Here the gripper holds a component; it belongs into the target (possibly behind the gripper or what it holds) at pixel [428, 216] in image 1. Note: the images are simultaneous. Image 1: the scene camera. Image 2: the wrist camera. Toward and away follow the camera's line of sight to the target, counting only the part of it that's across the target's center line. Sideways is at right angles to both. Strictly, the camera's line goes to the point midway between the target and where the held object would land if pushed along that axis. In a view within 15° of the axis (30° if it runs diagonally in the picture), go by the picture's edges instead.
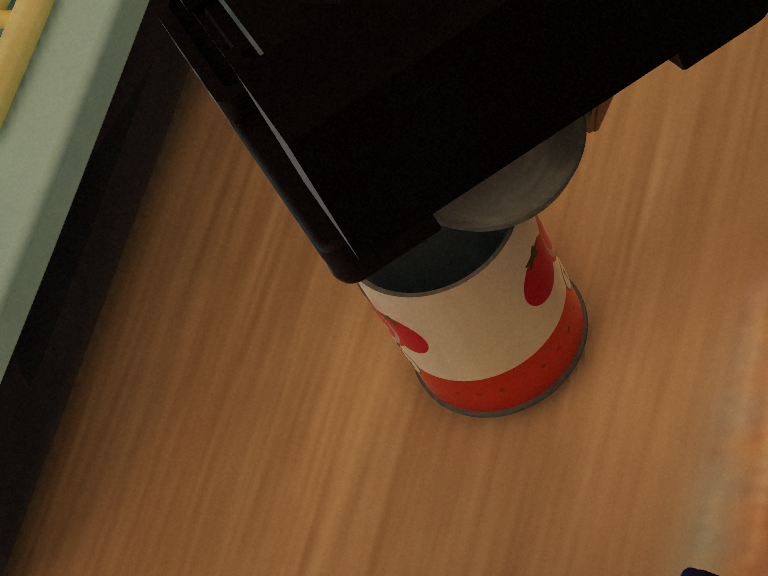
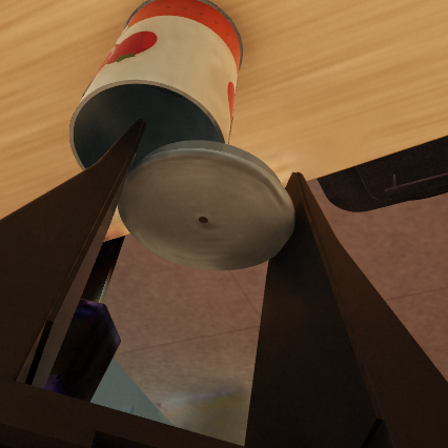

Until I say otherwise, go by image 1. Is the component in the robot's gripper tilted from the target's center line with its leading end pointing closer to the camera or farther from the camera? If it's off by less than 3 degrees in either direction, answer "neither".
farther
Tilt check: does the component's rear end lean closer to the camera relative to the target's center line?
yes
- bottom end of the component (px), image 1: [492, 153]
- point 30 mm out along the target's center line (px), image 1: [384, 141]
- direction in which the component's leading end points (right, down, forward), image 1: [0.28, 0.46, 0.84]
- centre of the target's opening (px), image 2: [146, 147]
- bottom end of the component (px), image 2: [208, 195]
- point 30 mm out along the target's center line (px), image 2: [114, 236]
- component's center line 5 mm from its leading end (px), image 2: [205, 211]
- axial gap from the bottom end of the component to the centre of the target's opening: 0.0077 m
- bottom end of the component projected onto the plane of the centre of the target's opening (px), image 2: [211, 174]
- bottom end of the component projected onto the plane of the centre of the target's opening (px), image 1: [502, 172]
